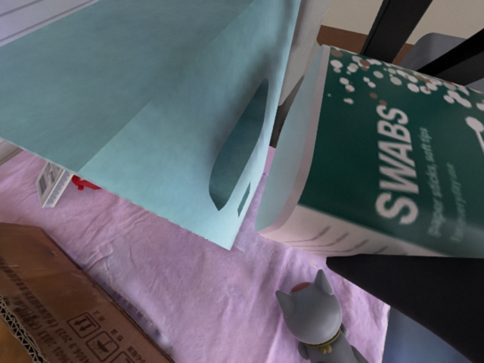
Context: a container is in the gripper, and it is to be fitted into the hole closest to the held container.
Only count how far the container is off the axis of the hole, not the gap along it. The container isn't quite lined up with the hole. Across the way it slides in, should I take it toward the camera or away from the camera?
away

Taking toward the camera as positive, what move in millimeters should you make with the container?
-16.9 mm

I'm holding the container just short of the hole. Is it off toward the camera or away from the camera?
It's off toward the camera.

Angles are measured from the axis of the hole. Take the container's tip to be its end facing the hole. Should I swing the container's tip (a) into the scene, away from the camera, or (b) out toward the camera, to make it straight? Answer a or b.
a

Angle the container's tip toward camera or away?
away

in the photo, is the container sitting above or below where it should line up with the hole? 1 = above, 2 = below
1
